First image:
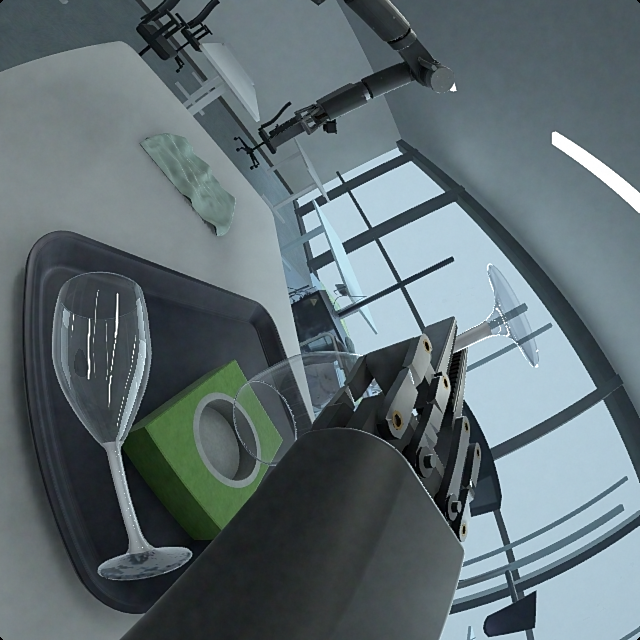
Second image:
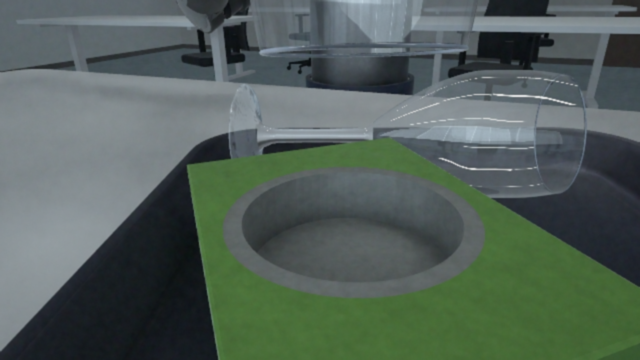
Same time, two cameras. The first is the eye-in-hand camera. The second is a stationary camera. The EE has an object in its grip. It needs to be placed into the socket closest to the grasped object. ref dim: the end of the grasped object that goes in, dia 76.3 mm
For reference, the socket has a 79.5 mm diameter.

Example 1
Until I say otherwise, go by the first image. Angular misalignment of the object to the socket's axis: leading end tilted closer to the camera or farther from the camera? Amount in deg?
Farther, 9°
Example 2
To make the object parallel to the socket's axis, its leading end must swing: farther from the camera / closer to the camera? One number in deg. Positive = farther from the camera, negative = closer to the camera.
-9
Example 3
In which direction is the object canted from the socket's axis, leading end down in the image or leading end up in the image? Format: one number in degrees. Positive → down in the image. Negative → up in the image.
0
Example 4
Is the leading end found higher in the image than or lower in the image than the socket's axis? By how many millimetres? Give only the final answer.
Higher, 3.7 mm
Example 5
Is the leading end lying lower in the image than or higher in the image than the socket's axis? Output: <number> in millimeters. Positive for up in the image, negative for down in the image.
+3.7
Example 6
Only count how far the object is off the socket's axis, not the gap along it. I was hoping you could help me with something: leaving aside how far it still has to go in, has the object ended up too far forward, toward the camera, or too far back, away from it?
forward
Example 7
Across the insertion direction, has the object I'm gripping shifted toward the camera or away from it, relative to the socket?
It has shifted toward the camera.
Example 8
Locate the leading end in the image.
(266, 422)
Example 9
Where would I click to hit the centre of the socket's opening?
(230, 439)
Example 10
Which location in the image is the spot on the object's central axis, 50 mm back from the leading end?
(317, 403)
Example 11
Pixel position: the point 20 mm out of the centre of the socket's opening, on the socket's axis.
(246, 433)
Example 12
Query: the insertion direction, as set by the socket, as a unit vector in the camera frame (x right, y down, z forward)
[-0.87, 0.42, 0.25]
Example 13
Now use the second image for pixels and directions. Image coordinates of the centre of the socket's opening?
(350, 214)
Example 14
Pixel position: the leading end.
(361, 54)
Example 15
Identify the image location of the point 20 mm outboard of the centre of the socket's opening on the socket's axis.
(351, 163)
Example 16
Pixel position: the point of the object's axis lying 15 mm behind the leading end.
(361, 8)
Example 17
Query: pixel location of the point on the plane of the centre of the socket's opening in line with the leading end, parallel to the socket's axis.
(358, 193)
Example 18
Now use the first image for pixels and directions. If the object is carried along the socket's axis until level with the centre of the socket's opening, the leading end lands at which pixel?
(217, 438)
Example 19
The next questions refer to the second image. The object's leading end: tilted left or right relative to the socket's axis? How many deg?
Right, 1°
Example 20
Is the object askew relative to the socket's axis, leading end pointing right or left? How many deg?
Right, 1°
